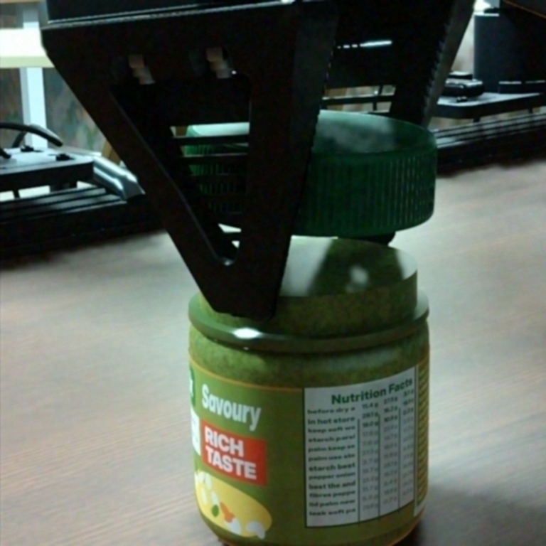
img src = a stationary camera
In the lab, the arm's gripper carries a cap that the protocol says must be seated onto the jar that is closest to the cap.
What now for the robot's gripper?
Swing the cap's rear end 3 degrees left, pivoting on its bottom. Then guide it straight on.
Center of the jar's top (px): (307,263)
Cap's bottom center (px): (308,204)
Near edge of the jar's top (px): (308,294)
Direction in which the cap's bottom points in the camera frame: [-0.03, 0.96, 0.29]
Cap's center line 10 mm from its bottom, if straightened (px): (308,167)
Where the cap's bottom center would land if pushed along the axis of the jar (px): (309,262)
